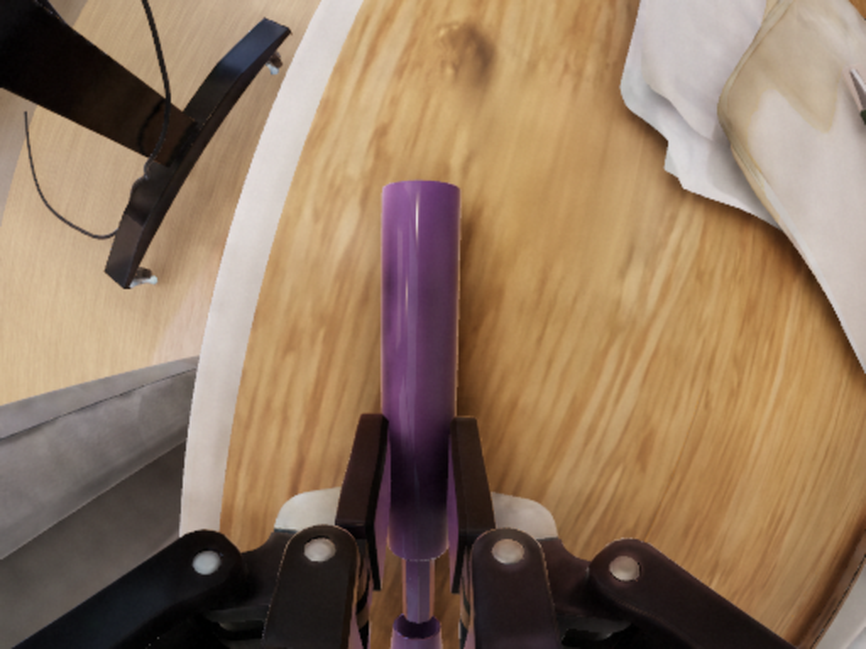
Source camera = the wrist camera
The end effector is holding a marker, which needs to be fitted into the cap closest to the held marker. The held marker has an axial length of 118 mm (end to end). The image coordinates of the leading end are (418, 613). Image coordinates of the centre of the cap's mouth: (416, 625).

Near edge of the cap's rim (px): (416, 639)
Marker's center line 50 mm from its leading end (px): (418, 468)
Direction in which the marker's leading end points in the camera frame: [-0.01, 1.00, 0.08]
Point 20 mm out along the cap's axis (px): (418, 577)

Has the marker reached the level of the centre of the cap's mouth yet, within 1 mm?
No
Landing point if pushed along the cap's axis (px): (417, 629)
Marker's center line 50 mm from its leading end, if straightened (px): (422, 466)

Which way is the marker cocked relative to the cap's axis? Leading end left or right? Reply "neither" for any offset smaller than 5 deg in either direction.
neither

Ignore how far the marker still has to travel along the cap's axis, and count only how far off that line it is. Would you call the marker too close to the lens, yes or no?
Yes

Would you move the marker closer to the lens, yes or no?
No

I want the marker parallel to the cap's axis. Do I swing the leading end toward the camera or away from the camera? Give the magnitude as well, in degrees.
Toward, 1 deg
